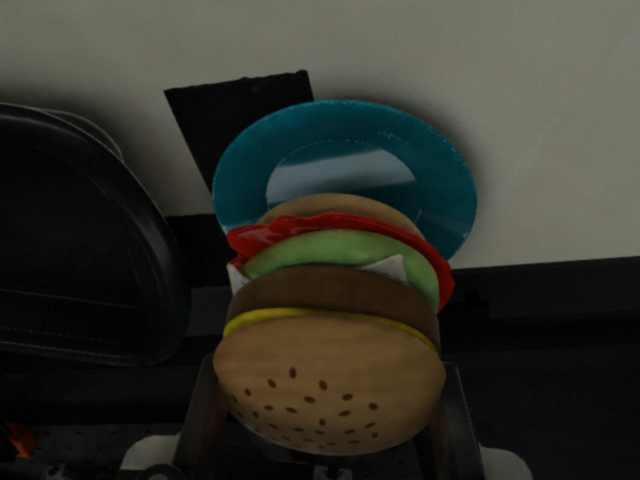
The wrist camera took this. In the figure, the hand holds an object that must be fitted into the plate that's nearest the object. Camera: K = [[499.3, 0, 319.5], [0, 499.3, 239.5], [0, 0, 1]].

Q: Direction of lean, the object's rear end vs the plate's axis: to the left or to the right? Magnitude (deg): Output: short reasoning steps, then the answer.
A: Leading end at (337, 246)
50 mm back along its center line: (328, 378)
If it were straight, that would be at (326, 372)
The difference has a component of 2.0 px to the right
At about 3.34 px/mm, that's 2.0 / 3.34 = 0.6 mm
Its rear end leans asin(0.6 / 50) = 1° that way, so its leading end points to the left
Answer: right, 1°
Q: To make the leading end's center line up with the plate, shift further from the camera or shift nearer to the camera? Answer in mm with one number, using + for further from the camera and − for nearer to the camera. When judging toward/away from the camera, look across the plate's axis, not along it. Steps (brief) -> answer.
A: Leading end at (337, 246), plate at (342, 214)
Gap along the axis ≈ 15.4 mm
Pushed straight in, it lands at (339, 216)
Its miss has a component of 1.8 px further from the camera
Scale that way ≈ 1.84 px/mm
Offset = 1.8 / 1.84 = 1.0 mm
Answer: -1.0
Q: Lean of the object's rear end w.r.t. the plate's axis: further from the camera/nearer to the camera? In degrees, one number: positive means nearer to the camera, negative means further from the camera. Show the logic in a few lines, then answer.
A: If it were straight, the object would be seen about 49° from end-on
It's seen about 54° from end-on
Its rear end leans 54 - 49 = 5° further from the camera, so its leading end points nearer to the camera
Answer: -5
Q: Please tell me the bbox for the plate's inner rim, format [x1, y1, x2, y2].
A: [220, 108, 468, 287]
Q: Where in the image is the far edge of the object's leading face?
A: (333, 289)
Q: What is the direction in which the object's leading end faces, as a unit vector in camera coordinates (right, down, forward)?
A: [0.08, -0.80, 0.60]
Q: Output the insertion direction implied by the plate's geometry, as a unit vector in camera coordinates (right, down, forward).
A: [0.09, -0.74, 0.67]
